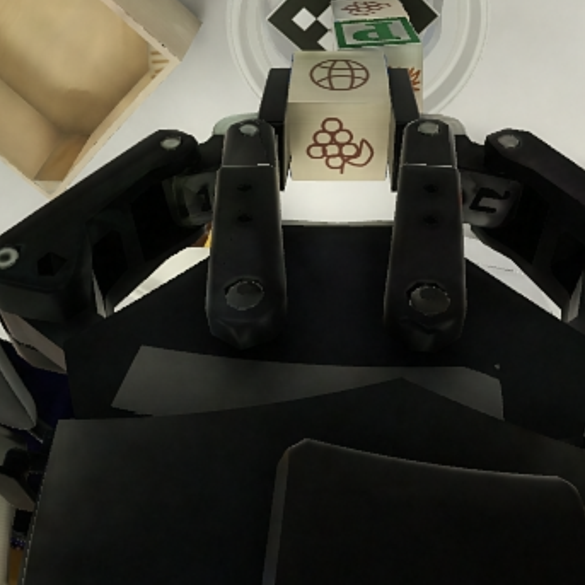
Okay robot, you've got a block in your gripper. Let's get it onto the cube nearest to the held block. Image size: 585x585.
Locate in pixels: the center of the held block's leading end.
(338, 88)
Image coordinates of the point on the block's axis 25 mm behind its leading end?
(338, 135)
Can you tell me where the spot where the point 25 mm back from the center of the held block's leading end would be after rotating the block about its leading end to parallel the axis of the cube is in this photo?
(344, 125)
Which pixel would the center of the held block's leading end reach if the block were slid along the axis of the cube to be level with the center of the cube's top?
(337, 81)
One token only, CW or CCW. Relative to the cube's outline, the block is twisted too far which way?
CW
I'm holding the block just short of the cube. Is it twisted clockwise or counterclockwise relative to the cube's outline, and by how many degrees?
Clockwise, 3.7 degrees.
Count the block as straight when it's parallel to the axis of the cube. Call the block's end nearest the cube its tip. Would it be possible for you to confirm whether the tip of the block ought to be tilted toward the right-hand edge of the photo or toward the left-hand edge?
It ought to be tilted toward the left-hand edge.
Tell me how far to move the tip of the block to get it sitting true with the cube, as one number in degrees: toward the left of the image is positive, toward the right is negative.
5.3°
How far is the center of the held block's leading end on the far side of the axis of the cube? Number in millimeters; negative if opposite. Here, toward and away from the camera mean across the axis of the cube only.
-5.3
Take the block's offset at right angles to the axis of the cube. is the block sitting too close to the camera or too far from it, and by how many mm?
too close to the camera, 5.3 mm
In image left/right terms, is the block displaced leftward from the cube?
Yes
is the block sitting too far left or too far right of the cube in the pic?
too far left
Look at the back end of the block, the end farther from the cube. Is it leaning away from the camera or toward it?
Away
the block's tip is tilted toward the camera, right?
yes
